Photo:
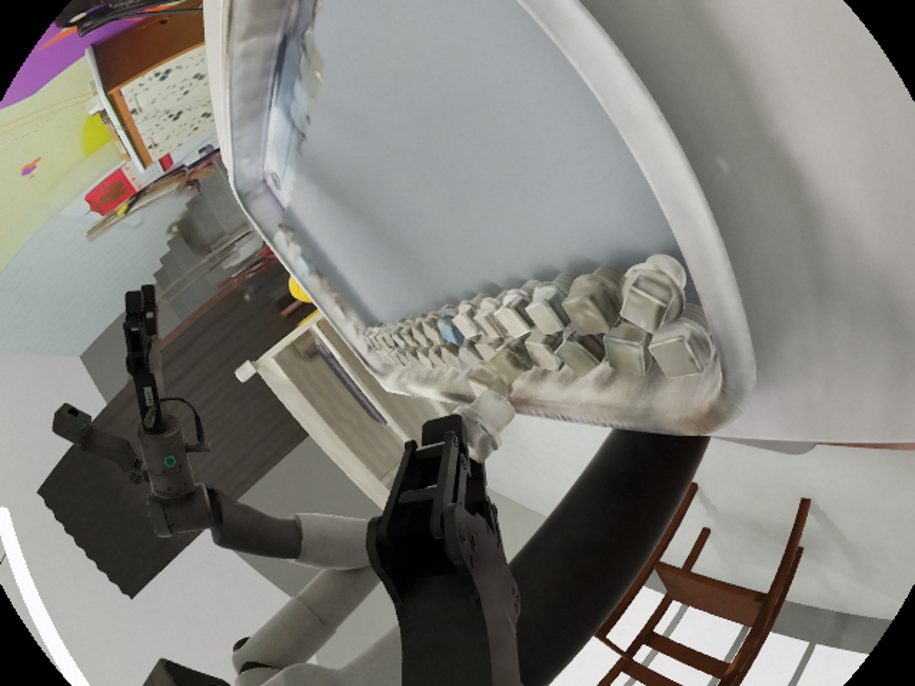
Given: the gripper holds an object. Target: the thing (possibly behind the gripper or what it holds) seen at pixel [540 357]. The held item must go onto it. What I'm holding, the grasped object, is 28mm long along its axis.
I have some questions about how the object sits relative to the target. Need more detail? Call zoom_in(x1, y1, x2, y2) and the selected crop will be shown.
zoom_in(440, 290, 620, 470)
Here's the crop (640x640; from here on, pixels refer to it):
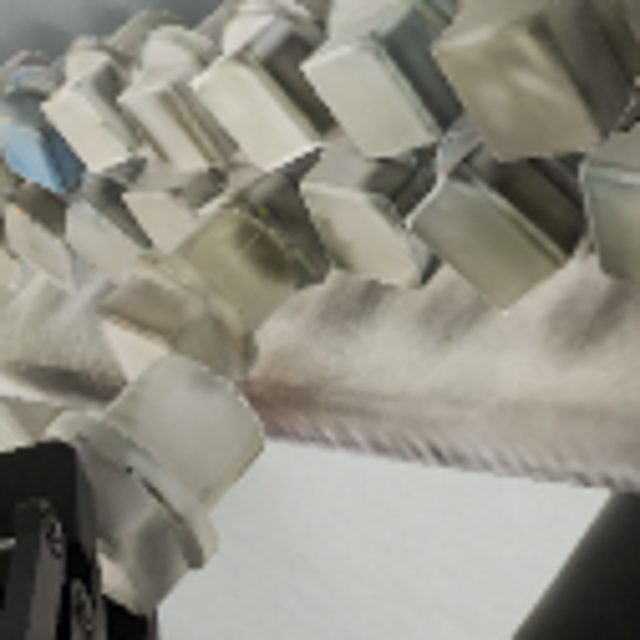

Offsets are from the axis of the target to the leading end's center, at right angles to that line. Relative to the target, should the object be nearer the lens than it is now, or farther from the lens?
Farther

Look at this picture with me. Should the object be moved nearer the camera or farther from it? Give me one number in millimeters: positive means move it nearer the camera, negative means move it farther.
-3.9 mm

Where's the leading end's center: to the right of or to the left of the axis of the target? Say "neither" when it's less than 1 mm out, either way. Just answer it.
neither
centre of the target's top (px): (356, 240)
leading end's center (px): (211, 401)
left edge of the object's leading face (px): (157, 353)
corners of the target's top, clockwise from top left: (292, 184), (386, 203), (420, 297), (330, 273)
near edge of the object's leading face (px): (231, 380)
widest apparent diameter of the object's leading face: 143 px
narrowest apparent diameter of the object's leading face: 54 px
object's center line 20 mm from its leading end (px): (116, 507)
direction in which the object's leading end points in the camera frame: [0.66, -0.63, 0.41]

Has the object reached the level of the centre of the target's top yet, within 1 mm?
no
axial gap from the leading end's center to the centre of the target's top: 36.7 mm
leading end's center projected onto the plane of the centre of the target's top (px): (367, 231)
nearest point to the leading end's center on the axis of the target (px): (203, 407)
